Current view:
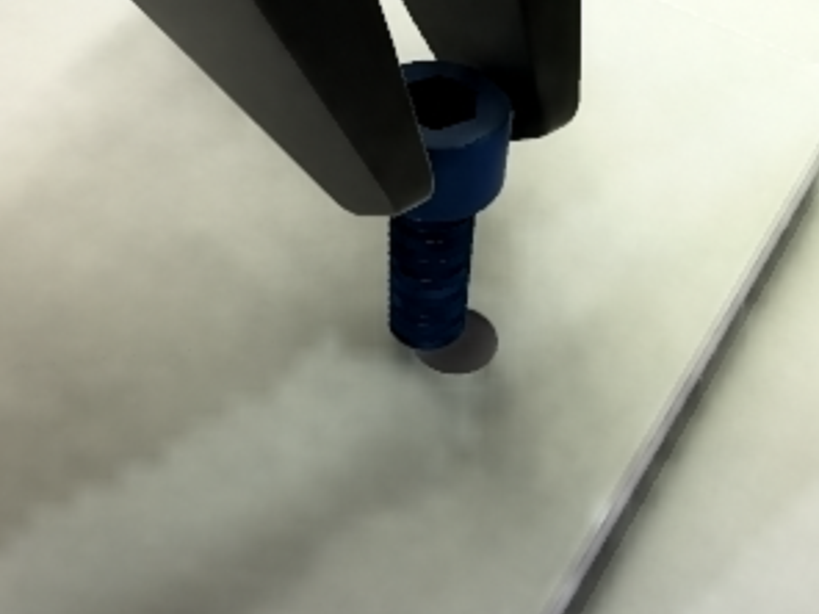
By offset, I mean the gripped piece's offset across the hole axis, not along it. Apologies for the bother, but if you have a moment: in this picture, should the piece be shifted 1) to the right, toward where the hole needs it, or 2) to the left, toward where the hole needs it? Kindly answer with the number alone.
1
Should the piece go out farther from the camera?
No
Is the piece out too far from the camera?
Yes
